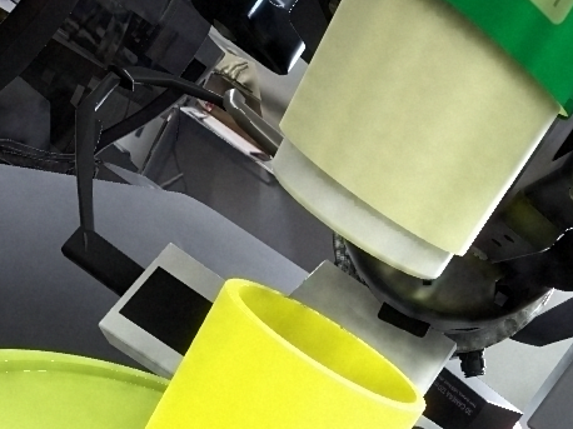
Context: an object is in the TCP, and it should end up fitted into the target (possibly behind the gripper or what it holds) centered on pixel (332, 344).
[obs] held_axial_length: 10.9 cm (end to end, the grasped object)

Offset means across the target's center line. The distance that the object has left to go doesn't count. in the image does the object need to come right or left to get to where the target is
right

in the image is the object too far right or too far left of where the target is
too far left

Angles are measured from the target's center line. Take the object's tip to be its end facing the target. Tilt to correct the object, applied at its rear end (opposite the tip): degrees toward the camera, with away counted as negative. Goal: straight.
-9°

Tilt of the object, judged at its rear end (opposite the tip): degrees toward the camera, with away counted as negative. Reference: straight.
9°
